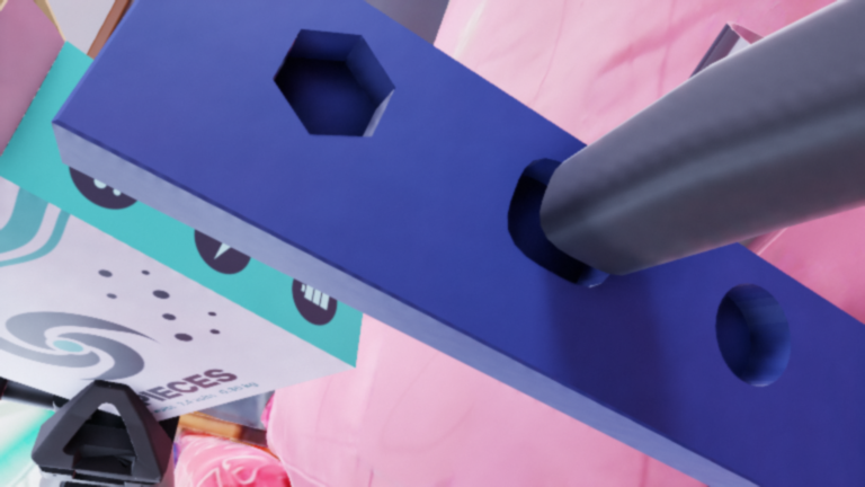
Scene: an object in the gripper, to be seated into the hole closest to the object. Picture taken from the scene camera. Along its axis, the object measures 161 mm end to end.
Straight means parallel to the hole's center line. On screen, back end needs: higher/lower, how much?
Lower, 3°
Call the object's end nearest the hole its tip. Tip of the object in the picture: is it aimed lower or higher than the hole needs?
lower
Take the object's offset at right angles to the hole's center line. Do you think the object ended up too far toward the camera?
No
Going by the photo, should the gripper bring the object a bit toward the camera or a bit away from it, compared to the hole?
A bit toward the camera, 4.4 mm.
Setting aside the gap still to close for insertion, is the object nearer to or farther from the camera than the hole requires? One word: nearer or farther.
farther
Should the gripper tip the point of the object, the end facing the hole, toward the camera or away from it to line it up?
Toward the camera
